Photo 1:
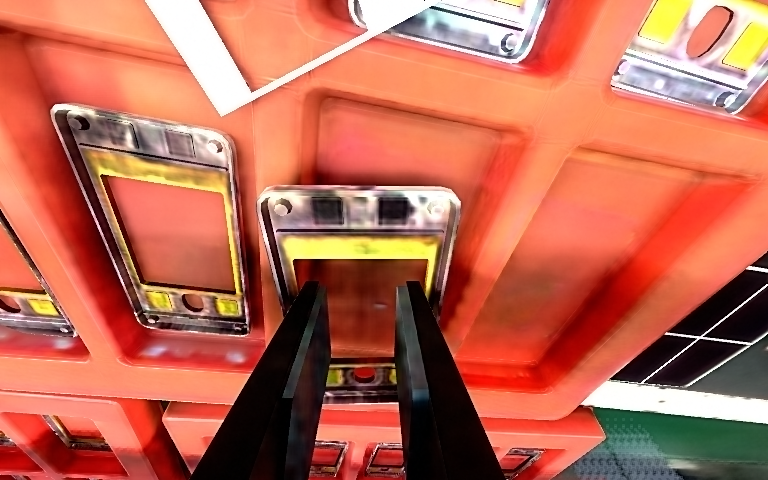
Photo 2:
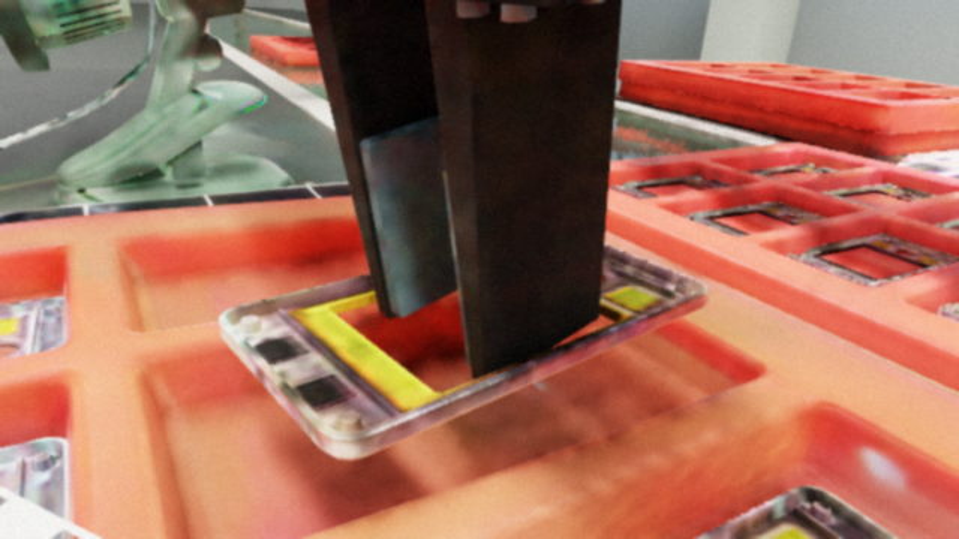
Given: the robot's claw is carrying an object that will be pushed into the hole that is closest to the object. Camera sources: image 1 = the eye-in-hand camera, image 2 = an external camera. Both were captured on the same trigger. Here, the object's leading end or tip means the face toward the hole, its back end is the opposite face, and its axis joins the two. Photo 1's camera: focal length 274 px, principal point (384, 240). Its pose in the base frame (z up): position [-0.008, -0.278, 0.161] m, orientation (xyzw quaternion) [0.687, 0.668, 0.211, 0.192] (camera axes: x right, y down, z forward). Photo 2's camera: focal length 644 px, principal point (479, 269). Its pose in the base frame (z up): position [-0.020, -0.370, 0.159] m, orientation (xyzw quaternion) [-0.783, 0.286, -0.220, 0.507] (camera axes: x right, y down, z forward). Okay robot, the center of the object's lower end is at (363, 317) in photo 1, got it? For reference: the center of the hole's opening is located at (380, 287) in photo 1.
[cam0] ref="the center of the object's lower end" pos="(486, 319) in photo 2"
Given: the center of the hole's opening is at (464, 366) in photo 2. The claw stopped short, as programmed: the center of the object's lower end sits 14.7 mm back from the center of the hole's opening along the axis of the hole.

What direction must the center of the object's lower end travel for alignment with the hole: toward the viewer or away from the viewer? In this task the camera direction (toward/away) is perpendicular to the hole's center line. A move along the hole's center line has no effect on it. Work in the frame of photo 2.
away
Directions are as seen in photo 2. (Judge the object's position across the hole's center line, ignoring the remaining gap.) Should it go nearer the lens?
No
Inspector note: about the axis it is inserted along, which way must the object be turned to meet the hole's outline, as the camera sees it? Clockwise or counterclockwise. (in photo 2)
clockwise
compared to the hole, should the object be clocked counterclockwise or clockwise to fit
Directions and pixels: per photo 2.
clockwise
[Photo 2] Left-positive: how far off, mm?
-4.1 mm
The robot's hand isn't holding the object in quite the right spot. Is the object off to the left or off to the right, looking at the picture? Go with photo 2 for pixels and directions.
It's off to the right.
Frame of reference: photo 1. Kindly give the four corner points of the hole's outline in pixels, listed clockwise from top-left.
(297, 82), (535, 130), (419, 384), (294, 375)
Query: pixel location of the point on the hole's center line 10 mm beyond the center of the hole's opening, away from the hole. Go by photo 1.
(381, 307)
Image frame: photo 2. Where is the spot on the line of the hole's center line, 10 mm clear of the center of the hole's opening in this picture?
(466, 327)
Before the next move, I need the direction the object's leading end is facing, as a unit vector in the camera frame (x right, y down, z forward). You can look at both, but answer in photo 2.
[-0.06, 0.92, 0.39]
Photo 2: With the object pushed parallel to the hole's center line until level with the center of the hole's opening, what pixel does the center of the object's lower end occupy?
(482, 379)
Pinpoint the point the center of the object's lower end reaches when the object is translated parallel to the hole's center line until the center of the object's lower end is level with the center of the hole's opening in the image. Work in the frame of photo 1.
(364, 287)
